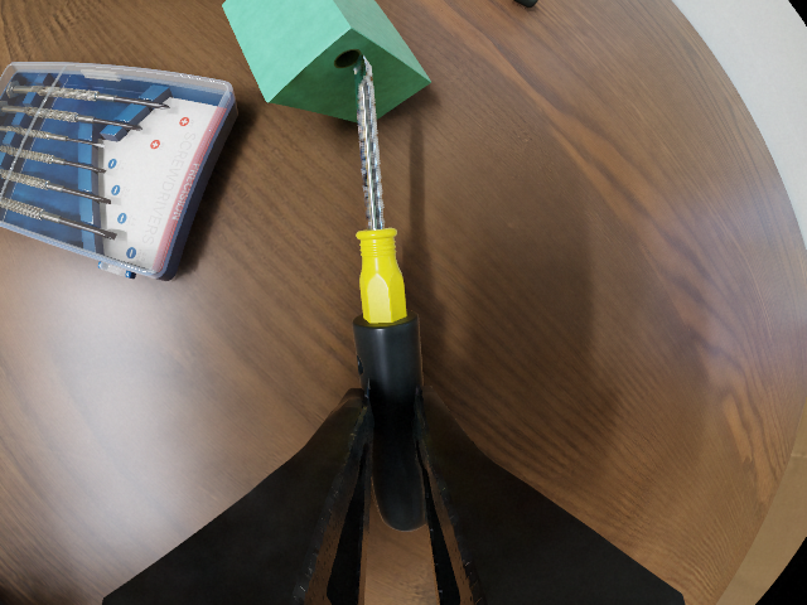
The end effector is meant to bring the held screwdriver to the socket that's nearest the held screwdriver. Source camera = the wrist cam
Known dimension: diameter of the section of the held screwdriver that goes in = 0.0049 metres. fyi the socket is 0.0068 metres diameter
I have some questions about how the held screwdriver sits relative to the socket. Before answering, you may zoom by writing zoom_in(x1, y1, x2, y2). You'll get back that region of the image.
zoom_in(280, 10, 430, 160)
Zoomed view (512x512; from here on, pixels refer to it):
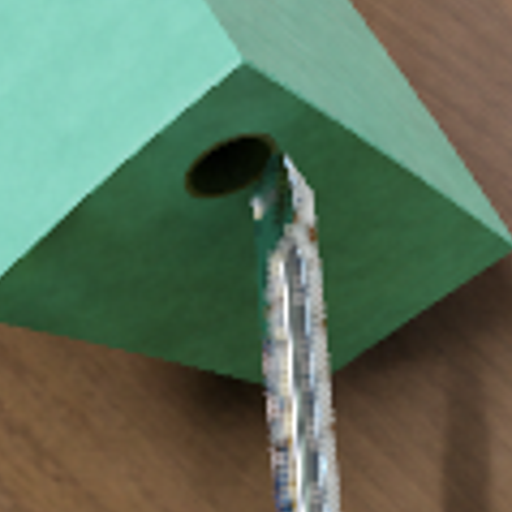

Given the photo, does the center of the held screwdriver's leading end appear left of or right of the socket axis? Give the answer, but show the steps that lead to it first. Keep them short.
Leading end at [279, 154], socket at [231, 166]
Gap along the axis ≈ 0.6 mm
Pushed straight in, it lands at [276, 149]
Its miss has a component of 47.7 px right
Scale that way ≈ 13.03 px/mm
Offset = 47.7 / 13.03 = 3.7 mm
Answer: Right

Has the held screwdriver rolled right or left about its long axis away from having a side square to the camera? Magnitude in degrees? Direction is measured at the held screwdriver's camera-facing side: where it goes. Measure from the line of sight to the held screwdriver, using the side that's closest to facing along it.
Can't tell exactly from this view: probably between 34° left and 3° left. A closer look or another angle would help.

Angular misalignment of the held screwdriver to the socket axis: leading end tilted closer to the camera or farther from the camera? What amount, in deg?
6° closer

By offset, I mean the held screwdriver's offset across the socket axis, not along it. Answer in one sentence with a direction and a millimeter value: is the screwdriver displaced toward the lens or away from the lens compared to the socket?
It is displaced 1.1 mm away from the lens.

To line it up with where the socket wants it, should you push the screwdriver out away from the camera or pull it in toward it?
Pull in

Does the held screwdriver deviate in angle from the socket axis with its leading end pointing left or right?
Right

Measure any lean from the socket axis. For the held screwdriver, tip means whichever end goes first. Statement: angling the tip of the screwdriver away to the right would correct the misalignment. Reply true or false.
false

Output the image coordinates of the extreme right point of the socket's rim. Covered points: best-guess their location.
[270, 144]

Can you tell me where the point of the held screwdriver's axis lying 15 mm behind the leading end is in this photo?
[293, 328]

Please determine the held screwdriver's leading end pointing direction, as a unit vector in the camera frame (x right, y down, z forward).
[-0.09, -0.97, -0.24]
